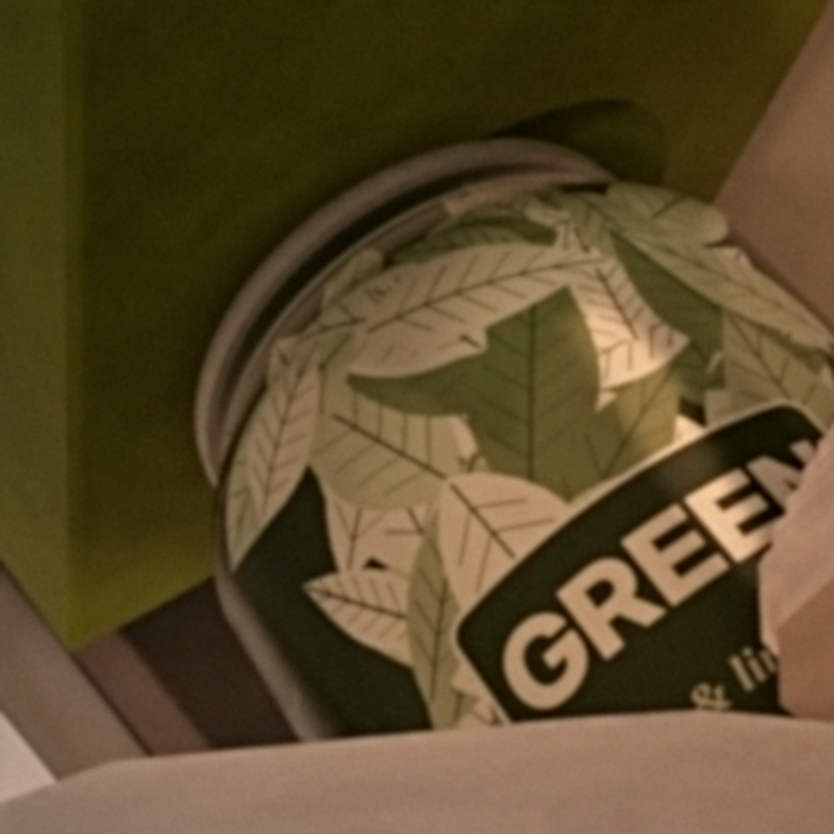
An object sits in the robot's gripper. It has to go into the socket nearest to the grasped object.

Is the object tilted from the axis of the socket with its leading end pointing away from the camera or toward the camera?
away
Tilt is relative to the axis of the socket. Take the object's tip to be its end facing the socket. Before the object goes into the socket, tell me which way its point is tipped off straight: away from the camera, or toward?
Away
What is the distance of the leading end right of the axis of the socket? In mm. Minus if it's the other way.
-4.6
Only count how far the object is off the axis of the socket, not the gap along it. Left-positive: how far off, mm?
4.6 mm
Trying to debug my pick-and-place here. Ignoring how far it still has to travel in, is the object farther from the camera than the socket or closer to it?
Closer
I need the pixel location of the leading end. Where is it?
(431, 350)
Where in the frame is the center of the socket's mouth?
(448, 307)
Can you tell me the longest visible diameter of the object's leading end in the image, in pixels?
503 px
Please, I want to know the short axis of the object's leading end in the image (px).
321 px
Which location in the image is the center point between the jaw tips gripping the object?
(721, 657)
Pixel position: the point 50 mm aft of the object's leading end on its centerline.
(693, 682)
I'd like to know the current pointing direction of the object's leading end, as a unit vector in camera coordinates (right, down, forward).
[-0.57, -0.68, 0.47]
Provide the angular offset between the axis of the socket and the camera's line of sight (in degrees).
69°
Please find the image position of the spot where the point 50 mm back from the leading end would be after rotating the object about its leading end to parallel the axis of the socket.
(715, 710)
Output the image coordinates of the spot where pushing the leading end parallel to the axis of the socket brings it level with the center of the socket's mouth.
(376, 279)
